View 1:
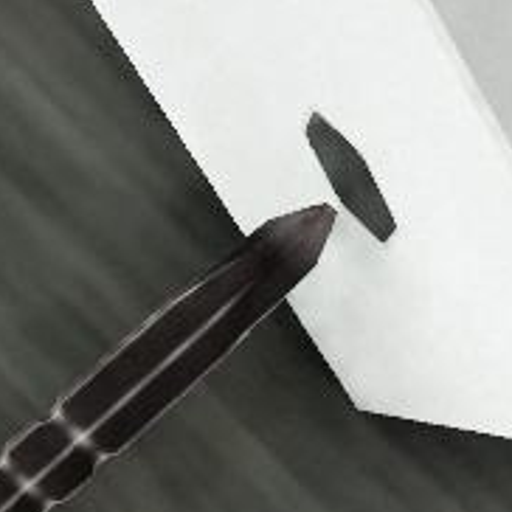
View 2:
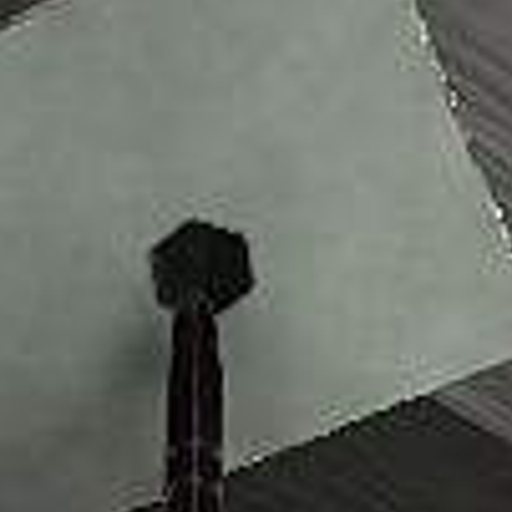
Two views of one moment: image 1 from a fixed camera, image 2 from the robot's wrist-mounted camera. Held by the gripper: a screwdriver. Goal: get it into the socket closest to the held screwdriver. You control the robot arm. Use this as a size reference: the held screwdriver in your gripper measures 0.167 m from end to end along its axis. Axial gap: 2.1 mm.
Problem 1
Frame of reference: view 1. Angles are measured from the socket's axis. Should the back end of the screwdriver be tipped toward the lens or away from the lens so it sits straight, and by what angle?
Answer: Toward the lens, 8°
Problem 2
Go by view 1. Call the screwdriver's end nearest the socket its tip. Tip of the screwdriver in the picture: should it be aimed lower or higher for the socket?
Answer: lower
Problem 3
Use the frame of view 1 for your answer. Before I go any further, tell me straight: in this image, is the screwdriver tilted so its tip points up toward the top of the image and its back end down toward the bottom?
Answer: Yes
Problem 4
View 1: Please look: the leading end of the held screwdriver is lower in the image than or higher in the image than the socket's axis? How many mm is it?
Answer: lower, 1.1 mm
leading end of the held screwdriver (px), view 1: (332, 207)
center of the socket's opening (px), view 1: (350, 178)
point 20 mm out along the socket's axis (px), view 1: (123, 314)
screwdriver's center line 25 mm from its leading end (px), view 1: (85, 428)
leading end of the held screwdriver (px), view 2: (196, 292)
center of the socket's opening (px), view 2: (201, 270)
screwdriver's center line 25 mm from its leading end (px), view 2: (193, 458)
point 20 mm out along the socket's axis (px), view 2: (204, 359)
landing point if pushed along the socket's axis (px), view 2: (196, 283)
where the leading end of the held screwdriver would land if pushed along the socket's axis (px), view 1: (354, 193)
